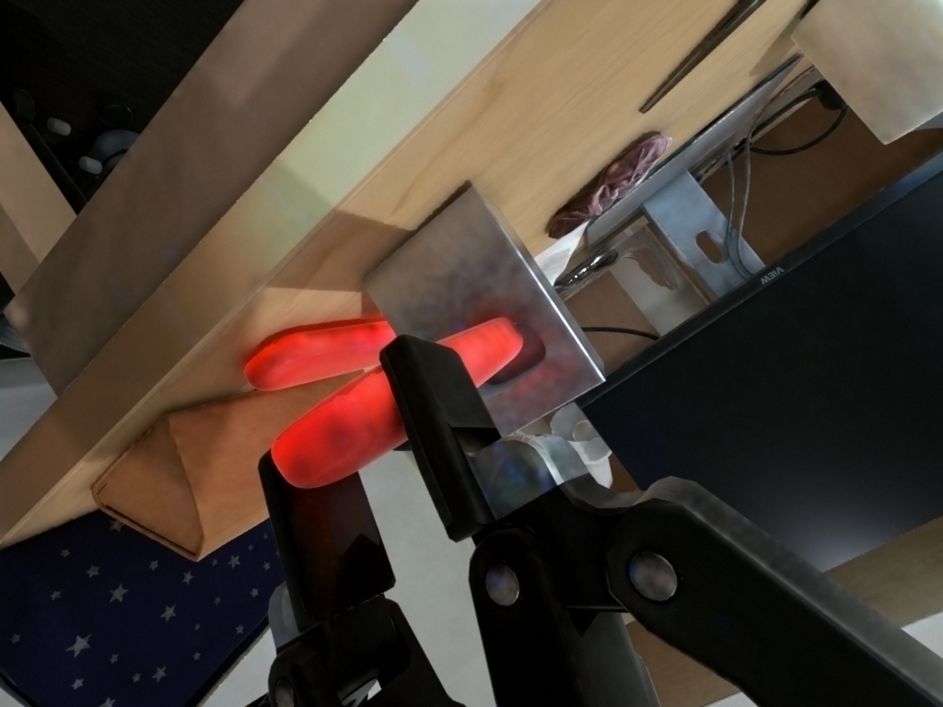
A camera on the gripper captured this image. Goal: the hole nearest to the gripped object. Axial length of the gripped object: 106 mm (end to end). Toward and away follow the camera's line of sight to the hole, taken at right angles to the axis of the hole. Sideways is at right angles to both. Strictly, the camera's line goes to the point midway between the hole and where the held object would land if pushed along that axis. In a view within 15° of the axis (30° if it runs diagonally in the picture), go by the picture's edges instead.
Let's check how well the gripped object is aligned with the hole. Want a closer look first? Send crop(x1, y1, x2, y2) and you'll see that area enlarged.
crop(260, 190, 630, 560)
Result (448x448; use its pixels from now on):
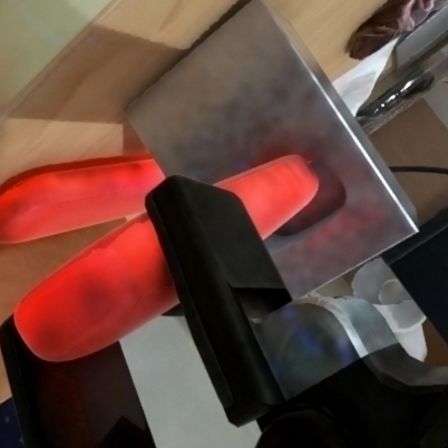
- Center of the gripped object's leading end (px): (263, 200)
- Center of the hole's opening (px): (285, 211)
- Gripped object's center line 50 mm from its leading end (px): (212, 230)
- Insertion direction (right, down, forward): [0.30, -0.14, 0.94]
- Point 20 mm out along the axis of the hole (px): (270, 221)
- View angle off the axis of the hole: 17 deg
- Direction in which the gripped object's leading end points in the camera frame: [0.28, -0.15, 0.95]
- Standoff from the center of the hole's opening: 6.2 mm
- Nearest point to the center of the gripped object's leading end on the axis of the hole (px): (281, 214)
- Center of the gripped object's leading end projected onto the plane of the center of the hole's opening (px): (268, 198)
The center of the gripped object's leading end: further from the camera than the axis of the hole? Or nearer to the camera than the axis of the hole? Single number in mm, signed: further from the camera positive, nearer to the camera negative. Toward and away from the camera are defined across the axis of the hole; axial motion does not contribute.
3.2
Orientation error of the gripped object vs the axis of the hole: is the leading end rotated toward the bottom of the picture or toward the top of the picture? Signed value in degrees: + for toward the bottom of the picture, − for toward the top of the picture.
-1
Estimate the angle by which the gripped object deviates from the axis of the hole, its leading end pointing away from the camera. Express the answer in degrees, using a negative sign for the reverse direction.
0
